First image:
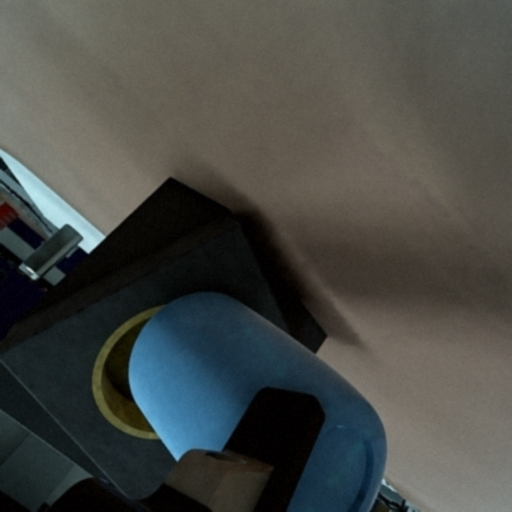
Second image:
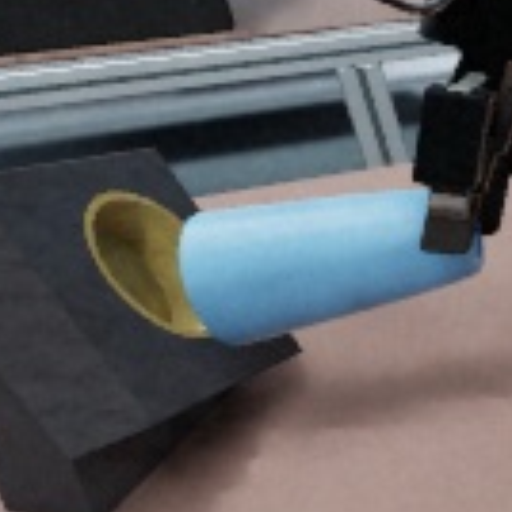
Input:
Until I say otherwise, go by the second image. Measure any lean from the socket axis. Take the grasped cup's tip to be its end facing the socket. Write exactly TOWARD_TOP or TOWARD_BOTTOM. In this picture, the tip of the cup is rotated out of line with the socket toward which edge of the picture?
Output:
TOWARD_TOP
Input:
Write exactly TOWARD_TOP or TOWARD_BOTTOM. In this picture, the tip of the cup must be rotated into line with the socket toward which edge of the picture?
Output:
TOWARD_BOTTOM
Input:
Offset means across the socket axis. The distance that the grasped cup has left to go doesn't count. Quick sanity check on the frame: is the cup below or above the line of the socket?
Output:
Below
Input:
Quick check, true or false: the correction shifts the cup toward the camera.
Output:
True
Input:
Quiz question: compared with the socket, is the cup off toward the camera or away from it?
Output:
Away from it
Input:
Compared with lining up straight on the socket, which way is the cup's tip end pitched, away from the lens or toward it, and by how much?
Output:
Toward the lens, 3°
